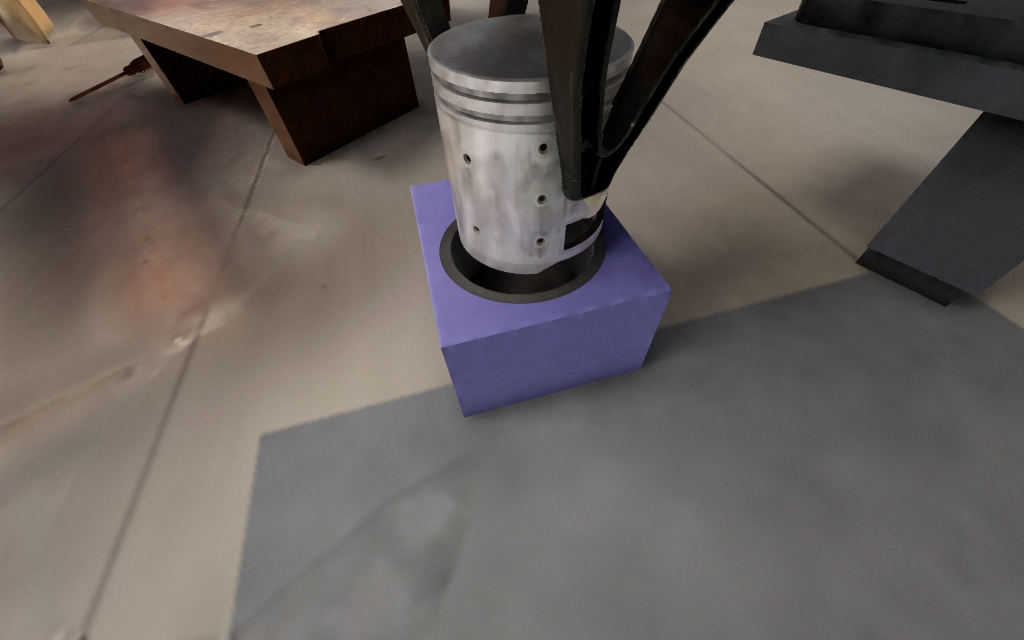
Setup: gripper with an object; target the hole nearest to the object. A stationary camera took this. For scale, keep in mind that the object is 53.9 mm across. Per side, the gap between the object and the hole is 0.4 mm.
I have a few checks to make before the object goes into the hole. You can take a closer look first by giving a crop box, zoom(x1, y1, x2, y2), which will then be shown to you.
zoom(310, 0, 750, 440)
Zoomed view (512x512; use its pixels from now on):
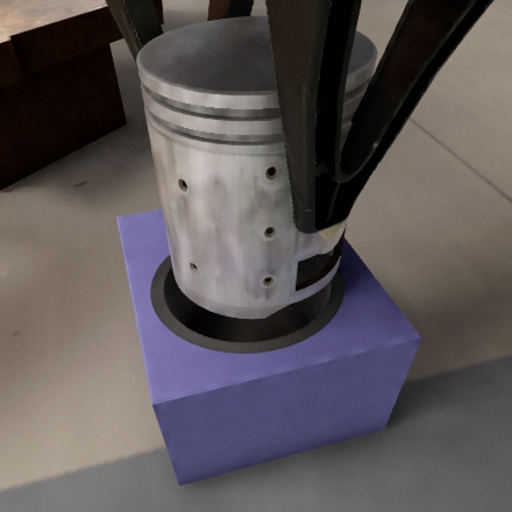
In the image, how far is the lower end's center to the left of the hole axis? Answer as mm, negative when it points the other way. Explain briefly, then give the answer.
Lower end at (255,261), hole at (246,281)
Gap along the axis ≈ 3.8 mm
Pushed straight in, it lands at (255,271)
Its miss has a component of 8.9 px to the right
Scale that way ≈ 3.0 px/mm
Offset = 8.9 / 3.0 = 3.0 mm
Final answer: -3.0
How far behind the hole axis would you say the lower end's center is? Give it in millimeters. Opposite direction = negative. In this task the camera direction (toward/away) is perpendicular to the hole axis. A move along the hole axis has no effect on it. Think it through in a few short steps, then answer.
Lower end at (255,261), hole at (246,281)
Gap along the axis ≈ 3.8 mm
Pushed straight in, it lands at (255,271)
Its miss has a component of 10.3 px away from the viewer
Scale that way ≈ 1.91 px/mm
Offset = 10.3 / 1.91 = 5.4 mm
Final answer: 5.4
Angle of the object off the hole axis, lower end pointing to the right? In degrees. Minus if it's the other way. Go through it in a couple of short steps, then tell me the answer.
Lower end at (255,261)
50 mm back along its center line: (255,91)
If it were straight, that would be at (252,90)
The difference has a component of 2.3 px to the right
At about 4.15 px/mm, that's 2.3 / 4.15 = 0.6 mm
Its rear end leans asin(0.6 / 50) = 1° that way, so its lower end points to the left
Final answer: -1
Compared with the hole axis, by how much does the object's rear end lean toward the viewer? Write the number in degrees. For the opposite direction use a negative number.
0
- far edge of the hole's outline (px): (245,233)
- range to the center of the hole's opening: 14.7 cm
